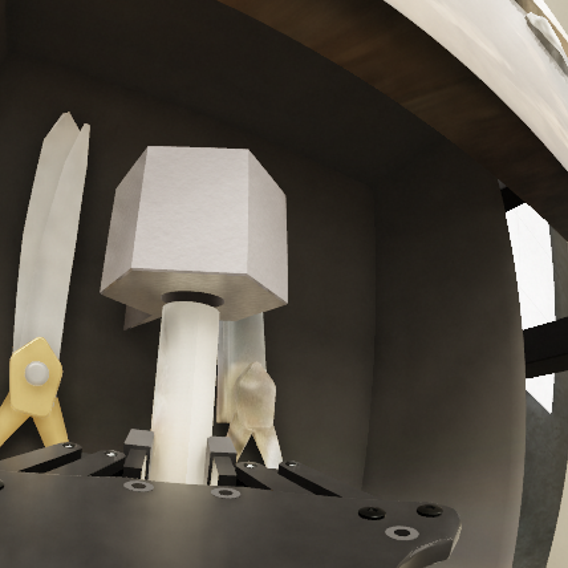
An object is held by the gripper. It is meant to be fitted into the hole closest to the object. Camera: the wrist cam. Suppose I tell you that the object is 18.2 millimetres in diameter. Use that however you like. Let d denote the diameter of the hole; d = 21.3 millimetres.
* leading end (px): x=191, y=310
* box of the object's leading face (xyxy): [162, 301, 219, 318]
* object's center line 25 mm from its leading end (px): x=184, y=387
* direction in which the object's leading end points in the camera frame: [0.08, -0.90, 0.44]
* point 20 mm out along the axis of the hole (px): x=188, y=360
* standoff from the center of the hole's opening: 4 mm
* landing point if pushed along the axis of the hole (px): x=192, y=298
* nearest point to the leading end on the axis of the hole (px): x=191, y=312

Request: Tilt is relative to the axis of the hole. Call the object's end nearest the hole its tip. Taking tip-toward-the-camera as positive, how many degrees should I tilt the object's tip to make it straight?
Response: 3 degrees

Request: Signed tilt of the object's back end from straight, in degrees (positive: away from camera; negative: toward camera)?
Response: -3°

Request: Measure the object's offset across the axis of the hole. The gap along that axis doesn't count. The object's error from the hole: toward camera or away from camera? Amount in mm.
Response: Toward camera, 2 mm.

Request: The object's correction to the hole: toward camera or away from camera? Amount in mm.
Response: Away from camera, 2 mm.
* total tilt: 3 degrees
